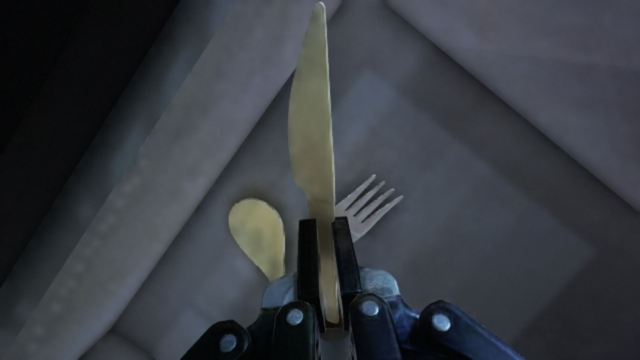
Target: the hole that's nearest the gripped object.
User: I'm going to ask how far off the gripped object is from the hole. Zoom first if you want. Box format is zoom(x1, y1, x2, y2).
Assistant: zoom(300, 260, 400, 360)
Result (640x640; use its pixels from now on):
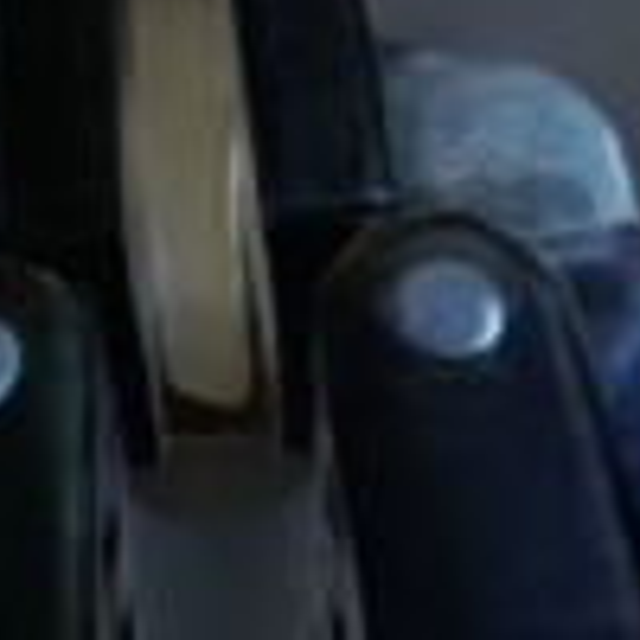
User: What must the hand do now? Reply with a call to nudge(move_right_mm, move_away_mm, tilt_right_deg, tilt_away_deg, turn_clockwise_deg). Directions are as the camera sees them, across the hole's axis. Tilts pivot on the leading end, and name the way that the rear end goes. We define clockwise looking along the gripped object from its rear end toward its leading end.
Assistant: nudge(-0.1, -0.1, 1, 1, -19)
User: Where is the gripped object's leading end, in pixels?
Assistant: [208, 387]
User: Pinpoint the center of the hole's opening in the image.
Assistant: [207, 402]
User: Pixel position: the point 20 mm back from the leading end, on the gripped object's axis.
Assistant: [195, 248]
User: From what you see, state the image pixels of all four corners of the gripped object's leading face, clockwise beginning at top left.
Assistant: [173, 363], [252, 386], [243, 412], [164, 389]
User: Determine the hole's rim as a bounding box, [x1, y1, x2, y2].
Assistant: [144, 369, 272, 436]
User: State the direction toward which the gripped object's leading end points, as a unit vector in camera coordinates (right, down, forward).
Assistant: [0.07, 0.81, 0.59]
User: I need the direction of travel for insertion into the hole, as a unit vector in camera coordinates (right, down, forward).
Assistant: [0.05, 0.82, 0.58]
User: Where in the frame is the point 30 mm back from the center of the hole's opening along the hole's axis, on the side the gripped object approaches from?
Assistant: [195, 183]
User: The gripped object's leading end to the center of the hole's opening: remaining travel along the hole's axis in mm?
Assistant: 2.1 mm
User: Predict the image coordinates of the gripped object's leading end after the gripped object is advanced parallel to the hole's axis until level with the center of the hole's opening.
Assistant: [209, 401]
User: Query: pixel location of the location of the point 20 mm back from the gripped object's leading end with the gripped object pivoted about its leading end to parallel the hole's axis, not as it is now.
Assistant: [200, 244]
